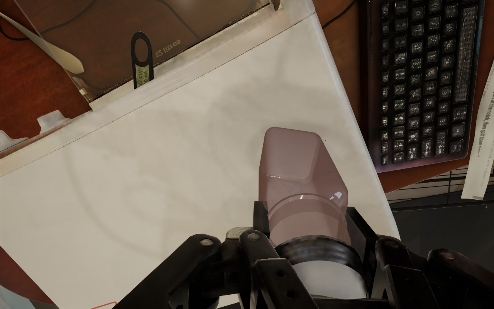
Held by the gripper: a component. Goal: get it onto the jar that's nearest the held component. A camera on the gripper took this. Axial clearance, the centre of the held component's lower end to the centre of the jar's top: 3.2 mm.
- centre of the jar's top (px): [308, 247]
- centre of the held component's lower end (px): [311, 270]
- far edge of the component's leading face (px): [316, 300]
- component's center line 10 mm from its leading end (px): [314, 289]
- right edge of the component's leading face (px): [362, 265]
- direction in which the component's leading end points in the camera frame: [0.06, -0.51, 0.86]
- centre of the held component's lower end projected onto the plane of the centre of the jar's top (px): [310, 264]
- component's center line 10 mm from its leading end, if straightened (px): [314, 287]

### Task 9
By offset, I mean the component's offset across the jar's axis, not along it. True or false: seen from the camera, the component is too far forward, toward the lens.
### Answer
False

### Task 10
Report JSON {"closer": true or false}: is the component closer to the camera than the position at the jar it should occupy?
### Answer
{"closer": false}

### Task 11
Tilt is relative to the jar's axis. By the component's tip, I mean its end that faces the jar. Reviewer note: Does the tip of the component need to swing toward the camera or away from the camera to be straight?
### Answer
The tip needs to swing 8° away from the camera.
